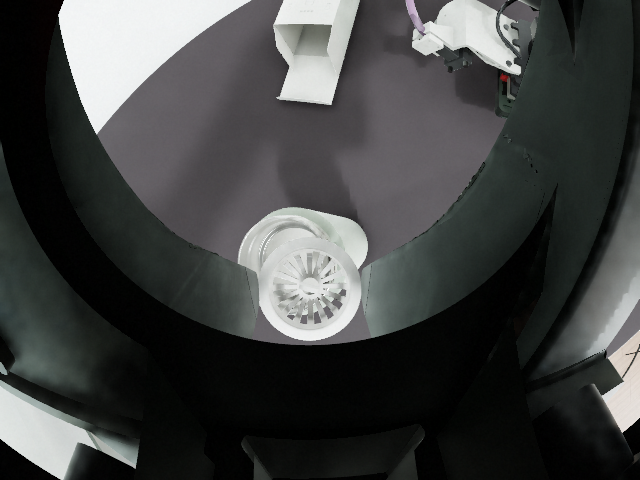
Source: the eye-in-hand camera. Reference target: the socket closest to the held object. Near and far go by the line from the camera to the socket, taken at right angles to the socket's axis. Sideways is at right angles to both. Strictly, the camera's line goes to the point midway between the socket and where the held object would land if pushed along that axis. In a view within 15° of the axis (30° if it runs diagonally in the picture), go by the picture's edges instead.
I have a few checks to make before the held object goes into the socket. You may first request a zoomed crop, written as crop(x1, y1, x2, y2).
crop(170, 150, 460, 440)
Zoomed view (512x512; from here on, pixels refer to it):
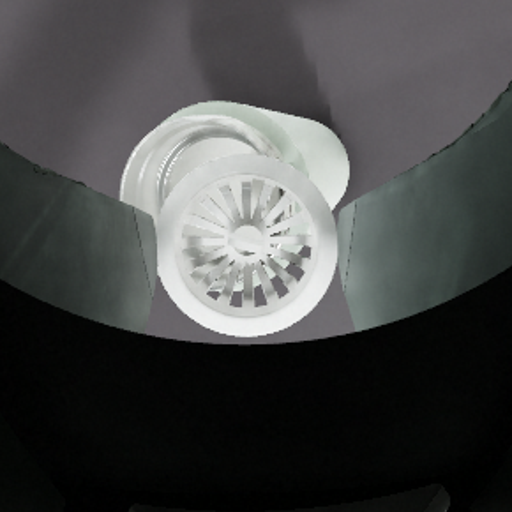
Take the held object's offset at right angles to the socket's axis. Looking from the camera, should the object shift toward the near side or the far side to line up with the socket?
Far side
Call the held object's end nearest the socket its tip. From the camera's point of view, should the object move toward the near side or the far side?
Toward the far side.
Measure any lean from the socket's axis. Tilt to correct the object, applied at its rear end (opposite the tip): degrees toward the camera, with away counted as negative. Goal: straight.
-16°
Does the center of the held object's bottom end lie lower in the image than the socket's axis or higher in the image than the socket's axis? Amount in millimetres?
Lower, 15 mm
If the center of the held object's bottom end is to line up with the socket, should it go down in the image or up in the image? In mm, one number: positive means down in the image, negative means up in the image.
-15
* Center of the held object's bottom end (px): (247, 240)
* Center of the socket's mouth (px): (196, 205)
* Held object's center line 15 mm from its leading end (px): (245, 245)
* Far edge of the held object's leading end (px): (195, 266)
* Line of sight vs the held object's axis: 5 deg
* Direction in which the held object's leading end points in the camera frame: [-0.01, 0.07, 1.00]
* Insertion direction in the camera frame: [0.24, -0.04, 0.97]
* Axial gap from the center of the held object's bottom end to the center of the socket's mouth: 7 mm
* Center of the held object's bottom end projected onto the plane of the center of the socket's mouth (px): (253, 235)
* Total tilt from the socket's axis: 16 deg
